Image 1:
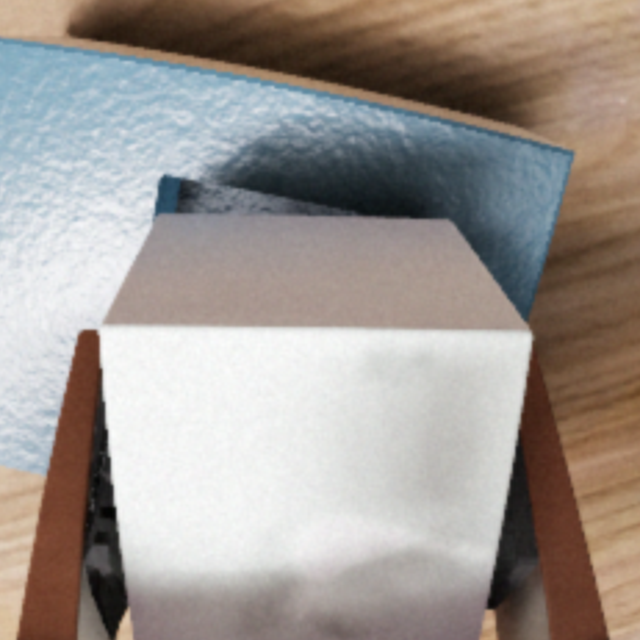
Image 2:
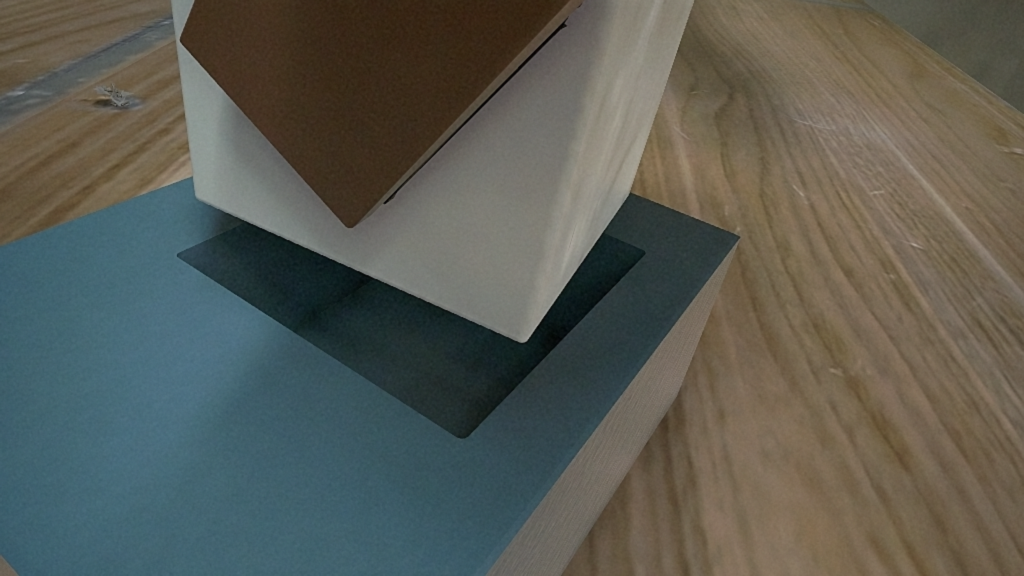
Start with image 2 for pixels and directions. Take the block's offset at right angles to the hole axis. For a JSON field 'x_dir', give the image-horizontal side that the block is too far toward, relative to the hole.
right
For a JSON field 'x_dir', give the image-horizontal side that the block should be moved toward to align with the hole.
left
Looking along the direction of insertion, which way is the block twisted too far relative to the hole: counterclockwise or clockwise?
counterclockwise
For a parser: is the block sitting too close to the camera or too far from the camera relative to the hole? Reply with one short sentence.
It is too far from the camera.
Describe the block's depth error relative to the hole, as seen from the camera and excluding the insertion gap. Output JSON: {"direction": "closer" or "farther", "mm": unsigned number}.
{"direction": "farther", "mm": 4.8}
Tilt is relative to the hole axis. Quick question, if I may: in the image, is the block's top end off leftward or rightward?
It is off 4° rightward.
